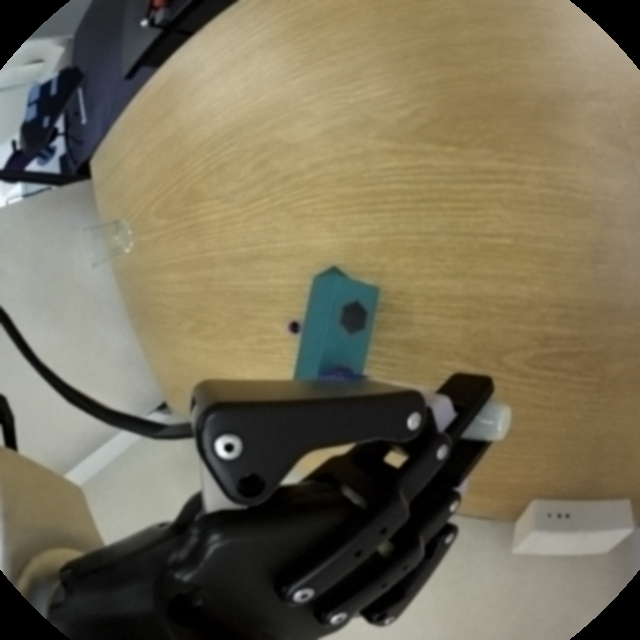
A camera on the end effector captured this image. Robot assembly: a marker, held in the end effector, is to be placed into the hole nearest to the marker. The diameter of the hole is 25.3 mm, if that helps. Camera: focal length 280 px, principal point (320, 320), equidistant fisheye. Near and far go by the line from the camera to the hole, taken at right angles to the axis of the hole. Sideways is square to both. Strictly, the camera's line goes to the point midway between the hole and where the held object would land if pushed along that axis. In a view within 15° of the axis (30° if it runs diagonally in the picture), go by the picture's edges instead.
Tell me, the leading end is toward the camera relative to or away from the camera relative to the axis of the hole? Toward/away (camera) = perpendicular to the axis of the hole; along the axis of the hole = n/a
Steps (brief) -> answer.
Leading end at (324, 382), hole at (340, 382)
Gap along the axis ≈ 1.7 mm
Pushed straight in, it lands at (323, 381)
Its miss has a component of 15.2 px toward the camera
Scale that way ≈ 1.14 px/mm
Offset = 15.2 / 1.14 = 13.3 mm
Answer: toward
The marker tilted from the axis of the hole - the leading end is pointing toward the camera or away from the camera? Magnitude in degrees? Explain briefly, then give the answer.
If it were straight, the marker would be seen about 32° from end-on
It's seen about 35° from end-on
Its tail end leans 35 - 32 = 3° away from the camera, so its leading end points toward the camera
Answer: 3° toward
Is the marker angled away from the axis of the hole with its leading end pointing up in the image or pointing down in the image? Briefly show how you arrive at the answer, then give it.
Leading end at (324, 382)
50 mm back along its center line: (372, 394)
If it were straight, that would be at (364, 406)
The difference has a component of 14.0 px up in the image
At about 1.75 px/mm, that's 14.0 / 1.75 = 8.0 mm
Its tail end leans asin(8.0 / 50) = 9° that way, so its leading end points down in the image
Answer: down
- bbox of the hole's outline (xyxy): [325, 366, 355, 398]
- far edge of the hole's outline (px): (352, 389)
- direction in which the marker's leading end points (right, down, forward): [-0.54, 0.04, 0.84]
